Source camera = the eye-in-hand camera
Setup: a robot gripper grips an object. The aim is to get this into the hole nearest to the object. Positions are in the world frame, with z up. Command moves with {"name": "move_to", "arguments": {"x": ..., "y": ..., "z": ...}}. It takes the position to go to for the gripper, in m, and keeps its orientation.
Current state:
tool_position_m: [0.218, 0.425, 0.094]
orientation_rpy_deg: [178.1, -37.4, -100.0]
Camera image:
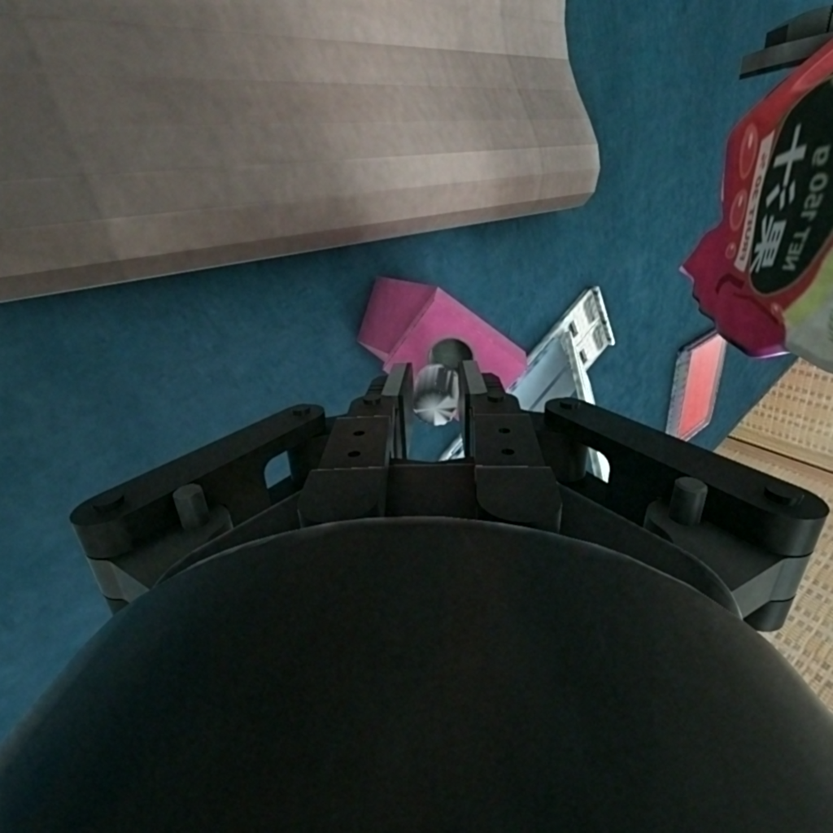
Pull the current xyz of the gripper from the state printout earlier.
[0.218, 0.425, 0.094]
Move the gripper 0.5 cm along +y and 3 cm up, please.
{"name": "move_to", "arguments": {"x": 0.218, "y": 0.430, "z": 0.124}}
